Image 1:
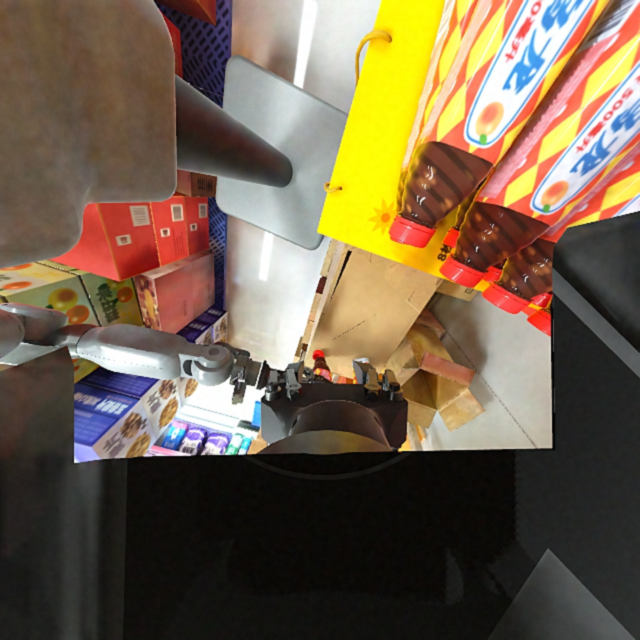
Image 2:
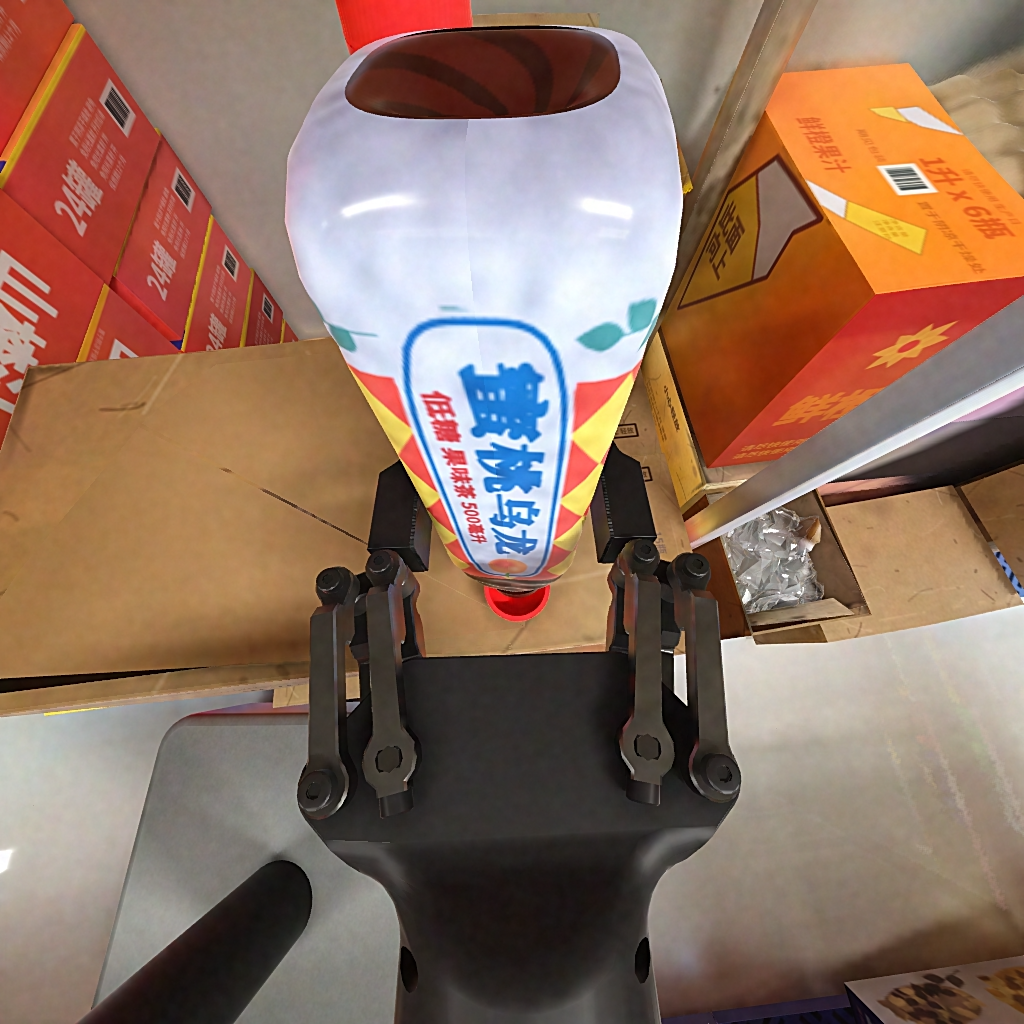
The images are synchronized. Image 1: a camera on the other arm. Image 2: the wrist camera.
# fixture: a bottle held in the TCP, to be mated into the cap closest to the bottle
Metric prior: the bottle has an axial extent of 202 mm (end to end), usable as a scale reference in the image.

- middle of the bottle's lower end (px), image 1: [320, 360]
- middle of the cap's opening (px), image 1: [318, 357]
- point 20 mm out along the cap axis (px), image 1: [317, 361]
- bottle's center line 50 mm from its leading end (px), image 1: [320, 371]
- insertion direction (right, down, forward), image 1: [0.11, -0.53, 0.84]
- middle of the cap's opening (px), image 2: [517, 586]
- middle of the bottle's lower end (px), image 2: [517, 569]
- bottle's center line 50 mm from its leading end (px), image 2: [514, 533]
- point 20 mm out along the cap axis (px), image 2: [517, 581]

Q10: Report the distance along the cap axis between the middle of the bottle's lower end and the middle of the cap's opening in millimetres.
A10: Unclear from this far: about 0 to 34 mm. A closer look would help.
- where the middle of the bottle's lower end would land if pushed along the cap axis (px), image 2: [517, 572]
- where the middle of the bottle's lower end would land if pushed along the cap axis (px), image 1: [320, 358]

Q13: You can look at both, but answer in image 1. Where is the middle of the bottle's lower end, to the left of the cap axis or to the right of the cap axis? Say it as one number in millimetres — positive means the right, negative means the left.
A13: +8.3

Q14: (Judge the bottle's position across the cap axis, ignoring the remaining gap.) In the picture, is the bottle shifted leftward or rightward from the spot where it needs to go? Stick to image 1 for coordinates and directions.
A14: It's shifted rightward.

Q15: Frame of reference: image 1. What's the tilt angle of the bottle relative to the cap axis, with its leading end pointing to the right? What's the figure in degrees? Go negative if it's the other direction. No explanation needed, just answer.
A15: -8.7

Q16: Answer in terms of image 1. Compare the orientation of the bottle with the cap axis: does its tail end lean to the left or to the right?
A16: right

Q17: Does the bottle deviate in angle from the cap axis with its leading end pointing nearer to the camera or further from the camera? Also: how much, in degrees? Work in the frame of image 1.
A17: nearer, 1.0 deg

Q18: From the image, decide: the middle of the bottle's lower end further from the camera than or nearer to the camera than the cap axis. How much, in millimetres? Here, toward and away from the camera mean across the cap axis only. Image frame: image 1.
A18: further, 2.4 mm

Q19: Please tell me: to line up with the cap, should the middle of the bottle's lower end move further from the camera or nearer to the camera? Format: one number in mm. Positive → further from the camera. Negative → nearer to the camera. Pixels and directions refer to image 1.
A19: -2.4

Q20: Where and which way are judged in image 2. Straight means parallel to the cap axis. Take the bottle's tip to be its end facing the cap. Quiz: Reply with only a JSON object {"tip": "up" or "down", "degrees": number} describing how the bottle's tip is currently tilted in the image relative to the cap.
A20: {"tip": "down", "degrees": 8.6}

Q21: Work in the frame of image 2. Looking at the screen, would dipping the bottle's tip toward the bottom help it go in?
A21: No
